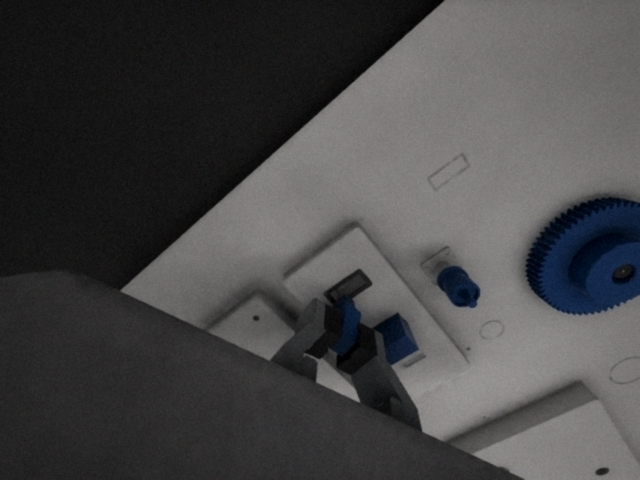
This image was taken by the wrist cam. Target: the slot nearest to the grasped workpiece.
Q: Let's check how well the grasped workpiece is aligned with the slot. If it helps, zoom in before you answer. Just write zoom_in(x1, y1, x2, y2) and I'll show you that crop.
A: zoom_in(280, 240, 390, 350)
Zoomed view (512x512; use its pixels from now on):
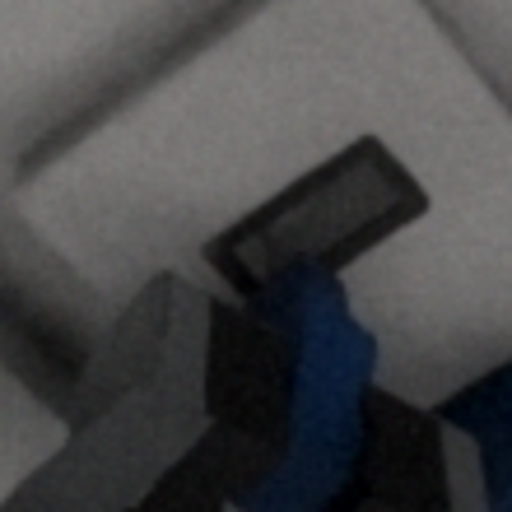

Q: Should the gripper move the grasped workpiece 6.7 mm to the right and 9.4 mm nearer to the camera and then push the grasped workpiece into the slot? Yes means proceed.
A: No. Twist the grasped workpiece 10 deg clockwise, as seen from its rear end. Then make that move, and slide it straight in.
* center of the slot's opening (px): (316, 227)
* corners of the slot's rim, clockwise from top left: (227, 251), (366, 157), (405, 203), (268, 294)
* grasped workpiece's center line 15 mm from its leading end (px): (277, 407)
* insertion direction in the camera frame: [0.01, -0.38, 0.92]
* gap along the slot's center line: 3.1 mm
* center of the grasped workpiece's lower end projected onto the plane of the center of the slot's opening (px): (265, 302)
